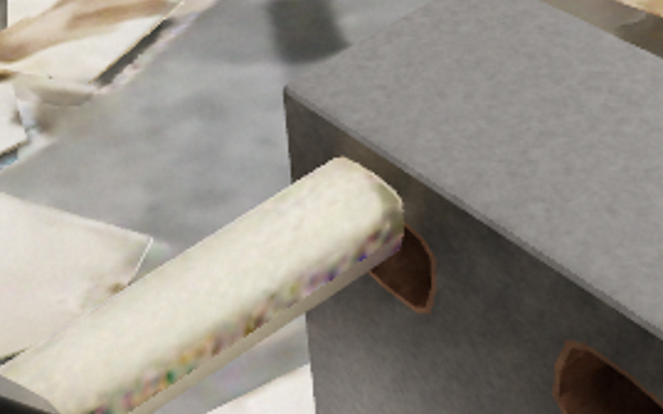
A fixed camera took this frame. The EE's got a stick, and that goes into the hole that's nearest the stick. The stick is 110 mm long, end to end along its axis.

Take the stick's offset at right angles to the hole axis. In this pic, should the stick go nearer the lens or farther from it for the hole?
Farther

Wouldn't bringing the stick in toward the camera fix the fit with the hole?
No

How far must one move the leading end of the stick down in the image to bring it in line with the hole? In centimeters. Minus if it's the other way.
0.54

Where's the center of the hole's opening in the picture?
(387, 249)

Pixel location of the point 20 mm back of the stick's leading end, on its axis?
(229, 292)

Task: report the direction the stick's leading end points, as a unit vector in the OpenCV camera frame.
[0.81, -0.53, 0.25]

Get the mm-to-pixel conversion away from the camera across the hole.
4.4

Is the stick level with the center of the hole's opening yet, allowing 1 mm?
Yes

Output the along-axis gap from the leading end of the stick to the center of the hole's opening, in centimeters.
0.01

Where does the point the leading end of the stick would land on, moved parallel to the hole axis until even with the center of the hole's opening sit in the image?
(377, 197)
